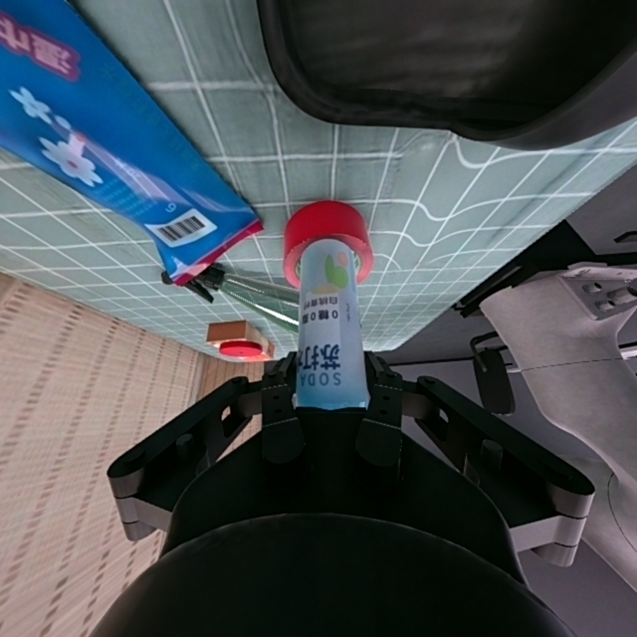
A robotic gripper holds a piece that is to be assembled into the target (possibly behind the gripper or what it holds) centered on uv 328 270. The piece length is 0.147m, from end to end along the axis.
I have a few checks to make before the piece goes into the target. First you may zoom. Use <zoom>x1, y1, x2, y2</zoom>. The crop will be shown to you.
<zoom>160, 120, 480, 440</zoom>
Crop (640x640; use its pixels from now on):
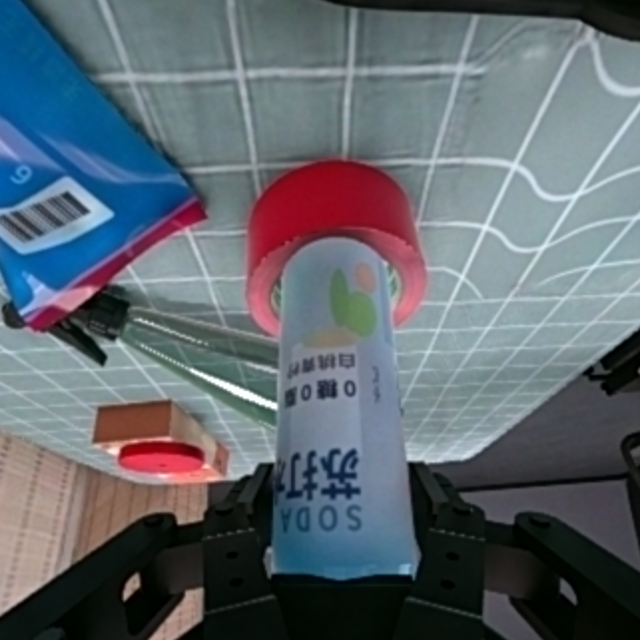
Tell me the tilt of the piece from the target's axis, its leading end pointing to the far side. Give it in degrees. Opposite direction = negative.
-1
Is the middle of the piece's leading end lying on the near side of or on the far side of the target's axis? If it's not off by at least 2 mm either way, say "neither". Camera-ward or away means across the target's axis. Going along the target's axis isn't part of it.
Near side
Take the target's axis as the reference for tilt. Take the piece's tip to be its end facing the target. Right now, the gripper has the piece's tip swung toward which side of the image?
Right
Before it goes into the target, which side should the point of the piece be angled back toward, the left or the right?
It should be angled back toward the left.
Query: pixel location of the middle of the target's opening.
(336, 300)
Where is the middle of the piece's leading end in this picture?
(334, 269)
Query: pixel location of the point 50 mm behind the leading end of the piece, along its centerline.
(337, 359)
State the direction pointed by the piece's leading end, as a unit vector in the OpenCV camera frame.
[-0.01, -0.92, 0.38]
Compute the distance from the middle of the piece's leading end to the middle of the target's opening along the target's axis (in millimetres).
3.6 mm
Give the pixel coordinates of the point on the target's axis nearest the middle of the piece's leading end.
(337, 305)
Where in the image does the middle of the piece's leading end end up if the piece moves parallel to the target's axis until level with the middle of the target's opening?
(333, 264)
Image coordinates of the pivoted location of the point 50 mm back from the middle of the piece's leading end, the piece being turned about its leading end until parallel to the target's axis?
(344, 357)
